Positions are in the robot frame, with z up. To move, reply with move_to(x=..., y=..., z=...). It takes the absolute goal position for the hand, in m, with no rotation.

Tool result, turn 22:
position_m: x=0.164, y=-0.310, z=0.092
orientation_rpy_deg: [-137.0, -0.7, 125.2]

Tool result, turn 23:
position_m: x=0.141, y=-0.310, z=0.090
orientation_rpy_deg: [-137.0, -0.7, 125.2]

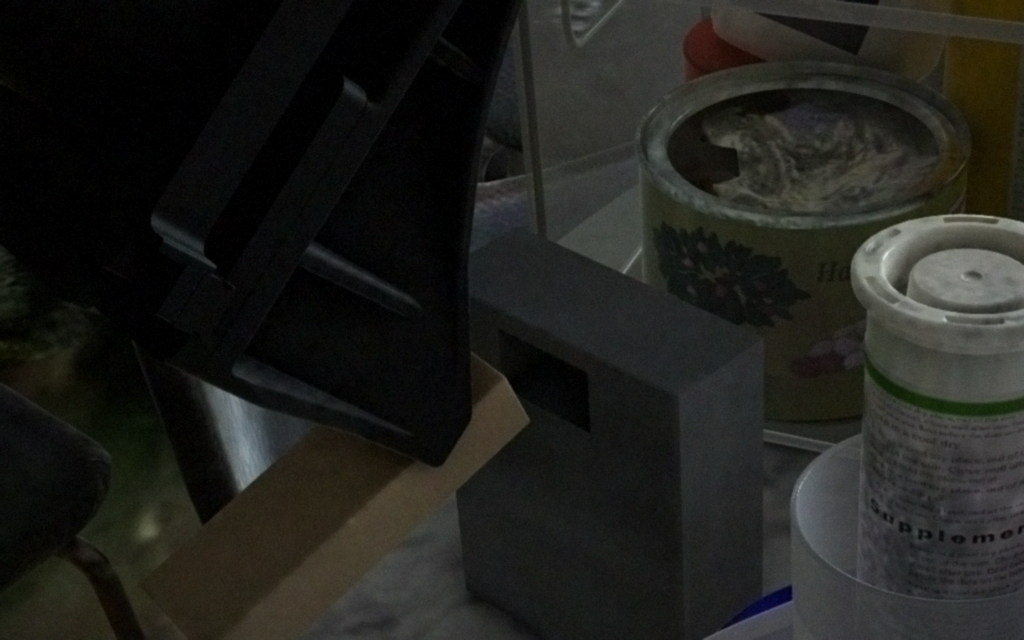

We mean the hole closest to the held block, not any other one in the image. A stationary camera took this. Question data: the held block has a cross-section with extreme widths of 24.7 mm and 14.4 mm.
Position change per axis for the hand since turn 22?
x=-0.023, y=0.000, z=-0.002

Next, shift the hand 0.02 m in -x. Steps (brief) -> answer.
Now at x=0.141, y=-0.310, z=0.090
Move by x=-0.020, y=0.000, z=0.000
x: 0.141 - 0.020 = 0.121
y: -0.310 + 0.000 = -0.310
z: 0.090 + 0.000 = 0.090
=> move_to(x=0.121, y=-0.310, z=0.090)
